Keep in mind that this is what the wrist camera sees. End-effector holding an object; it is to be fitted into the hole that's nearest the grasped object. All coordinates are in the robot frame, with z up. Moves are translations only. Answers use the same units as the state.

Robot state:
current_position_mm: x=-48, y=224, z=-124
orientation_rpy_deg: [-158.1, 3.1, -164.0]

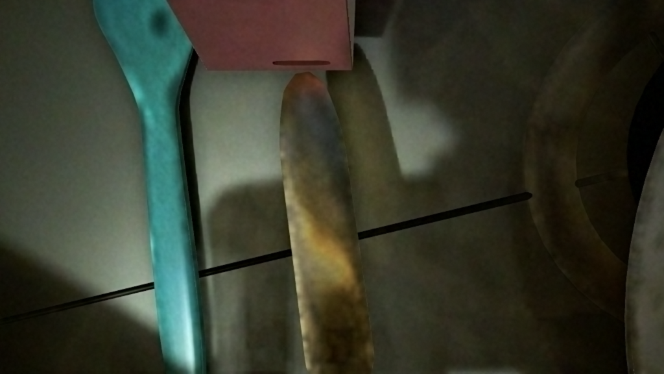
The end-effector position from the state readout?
x=-48, y=224, z=-124
